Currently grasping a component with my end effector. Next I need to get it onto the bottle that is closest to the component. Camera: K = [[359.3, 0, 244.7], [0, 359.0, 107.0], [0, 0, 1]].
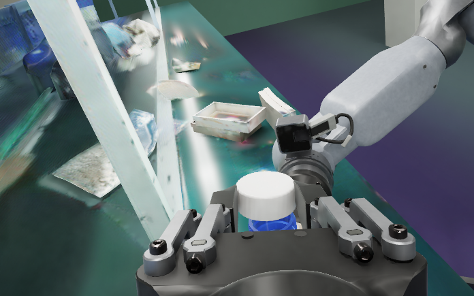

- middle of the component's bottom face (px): (266, 205)
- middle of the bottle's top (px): (270, 217)
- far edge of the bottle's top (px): (267, 203)
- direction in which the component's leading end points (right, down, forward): [0.07, 0.97, 0.24]
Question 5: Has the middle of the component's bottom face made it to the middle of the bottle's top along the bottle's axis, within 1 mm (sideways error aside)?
no
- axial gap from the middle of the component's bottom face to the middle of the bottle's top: 15.8 mm
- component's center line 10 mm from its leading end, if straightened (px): (263, 192)
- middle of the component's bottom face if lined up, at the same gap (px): (266, 198)
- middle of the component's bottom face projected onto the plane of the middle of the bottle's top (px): (270, 224)
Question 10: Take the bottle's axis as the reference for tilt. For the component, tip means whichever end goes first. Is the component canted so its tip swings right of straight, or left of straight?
Left
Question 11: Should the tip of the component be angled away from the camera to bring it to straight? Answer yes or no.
yes
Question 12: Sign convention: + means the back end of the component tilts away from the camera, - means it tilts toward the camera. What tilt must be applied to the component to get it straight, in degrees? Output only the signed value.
-9
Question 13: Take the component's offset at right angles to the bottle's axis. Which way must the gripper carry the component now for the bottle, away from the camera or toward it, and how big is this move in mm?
Away from the camera, 6.0 mm.
